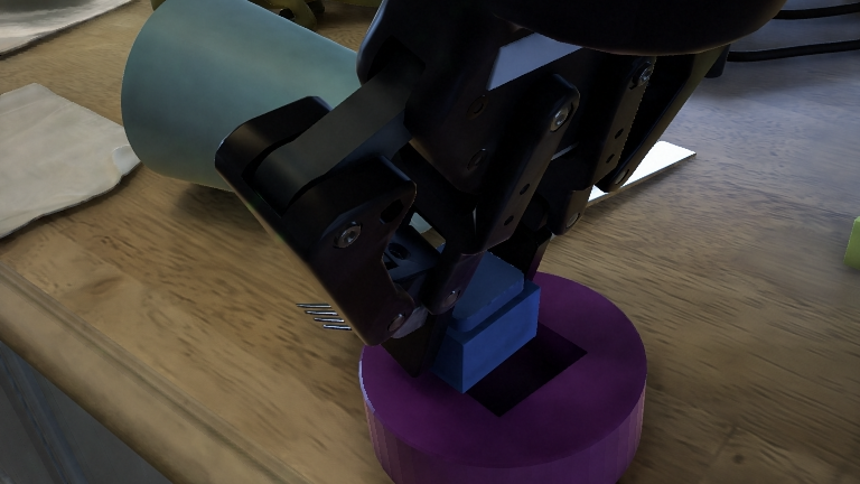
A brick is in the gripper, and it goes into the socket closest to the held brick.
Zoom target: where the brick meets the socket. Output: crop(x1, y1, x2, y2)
crop(240, 24, 700, 484)
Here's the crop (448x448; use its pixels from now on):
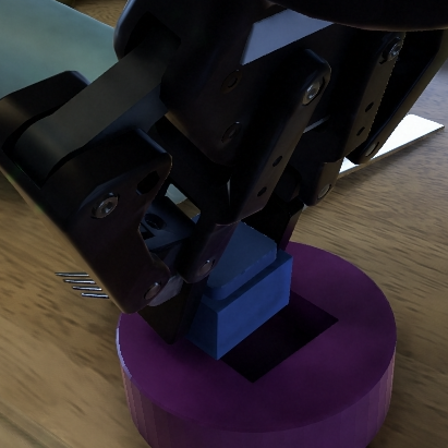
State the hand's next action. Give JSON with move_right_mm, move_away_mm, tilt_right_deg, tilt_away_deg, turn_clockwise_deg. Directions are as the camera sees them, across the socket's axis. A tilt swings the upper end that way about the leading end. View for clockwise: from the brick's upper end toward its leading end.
{"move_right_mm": 11.5, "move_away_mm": -3.7, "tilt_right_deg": -4, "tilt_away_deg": 4, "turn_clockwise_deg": 5}
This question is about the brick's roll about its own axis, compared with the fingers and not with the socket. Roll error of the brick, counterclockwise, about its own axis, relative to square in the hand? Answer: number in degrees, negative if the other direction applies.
2.1
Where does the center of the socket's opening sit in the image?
(253, 320)
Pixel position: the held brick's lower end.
(214, 303)
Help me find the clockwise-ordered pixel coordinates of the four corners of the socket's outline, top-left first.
(169, 321), (254, 267), (339, 319), (253, 383)
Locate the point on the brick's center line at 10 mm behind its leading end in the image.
(214, 280)
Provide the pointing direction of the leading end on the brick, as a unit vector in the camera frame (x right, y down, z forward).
[0.02, 0.78, 0.63]
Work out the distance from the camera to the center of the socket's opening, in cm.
24.3 cm
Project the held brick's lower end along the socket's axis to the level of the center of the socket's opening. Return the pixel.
(215, 314)
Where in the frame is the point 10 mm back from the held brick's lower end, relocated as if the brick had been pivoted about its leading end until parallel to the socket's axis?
(212, 278)
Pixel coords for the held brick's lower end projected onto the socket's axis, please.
(253, 309)
